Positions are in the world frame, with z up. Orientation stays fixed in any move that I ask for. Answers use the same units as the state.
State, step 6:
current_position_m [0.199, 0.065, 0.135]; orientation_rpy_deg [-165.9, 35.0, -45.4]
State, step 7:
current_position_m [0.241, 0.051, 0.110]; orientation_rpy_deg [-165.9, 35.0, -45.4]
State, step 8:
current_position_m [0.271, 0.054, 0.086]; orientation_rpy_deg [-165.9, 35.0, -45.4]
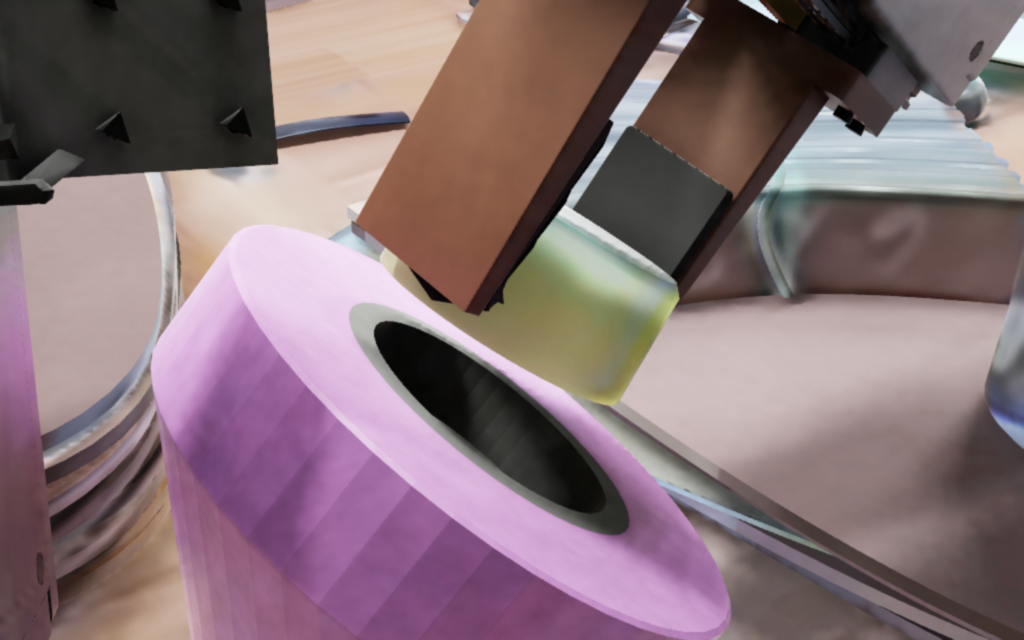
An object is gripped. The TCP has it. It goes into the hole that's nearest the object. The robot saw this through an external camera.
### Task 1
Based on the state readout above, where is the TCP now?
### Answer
[0.271, 0.054, 0.086]
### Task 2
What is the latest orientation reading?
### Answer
[-165.9, 35.0, -45.4]
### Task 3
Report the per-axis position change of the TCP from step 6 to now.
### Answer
[0.072, -0.011, -0.049]
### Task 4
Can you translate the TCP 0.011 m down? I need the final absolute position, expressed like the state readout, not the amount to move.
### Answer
[0.271, 0.054, 0.075]
